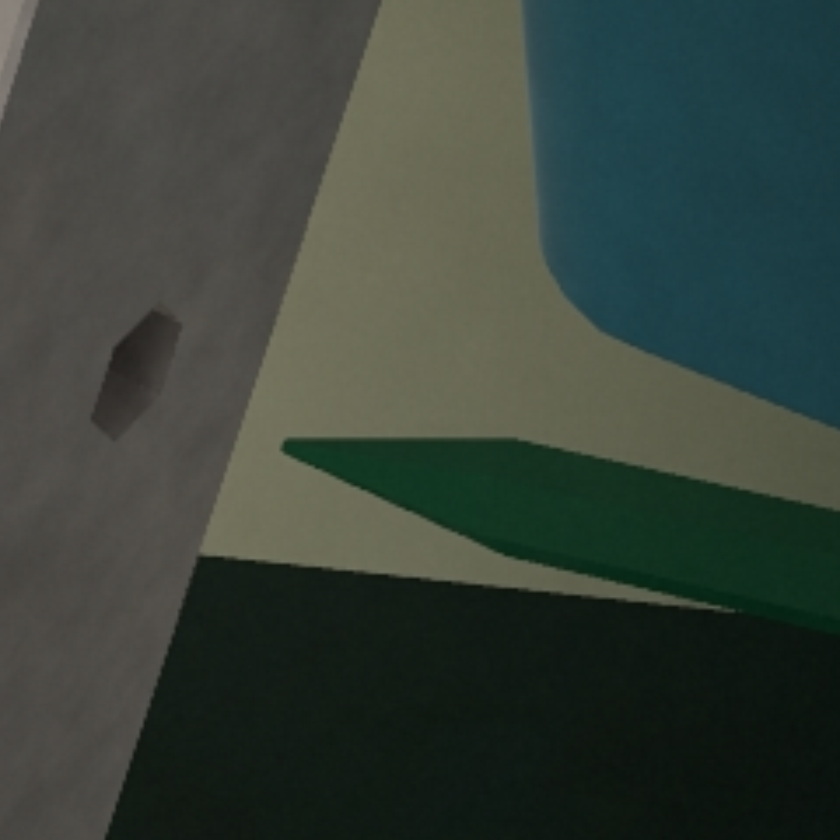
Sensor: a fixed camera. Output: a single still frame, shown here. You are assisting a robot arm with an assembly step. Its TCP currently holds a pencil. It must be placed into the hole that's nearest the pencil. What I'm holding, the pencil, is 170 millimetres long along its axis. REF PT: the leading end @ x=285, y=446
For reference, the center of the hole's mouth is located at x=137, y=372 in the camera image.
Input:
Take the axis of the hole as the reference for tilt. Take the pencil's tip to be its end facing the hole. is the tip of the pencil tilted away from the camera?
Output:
yes

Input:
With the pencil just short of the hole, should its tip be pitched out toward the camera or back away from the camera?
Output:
Out toward the camera

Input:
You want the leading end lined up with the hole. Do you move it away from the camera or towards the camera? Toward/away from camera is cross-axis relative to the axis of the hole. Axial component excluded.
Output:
towards

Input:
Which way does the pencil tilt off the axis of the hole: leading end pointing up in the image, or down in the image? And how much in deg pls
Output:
10.9° down

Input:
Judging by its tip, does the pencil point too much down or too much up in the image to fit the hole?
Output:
down
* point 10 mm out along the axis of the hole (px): x=273, y=440
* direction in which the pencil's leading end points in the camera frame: [-0.72, -0.17, 0.67]
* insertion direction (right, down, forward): [-0.79, -0.41, 0.45]

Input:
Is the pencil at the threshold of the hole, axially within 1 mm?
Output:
no
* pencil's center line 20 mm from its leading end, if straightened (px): x=565, y=585
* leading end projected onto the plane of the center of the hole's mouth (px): x=155, y=381
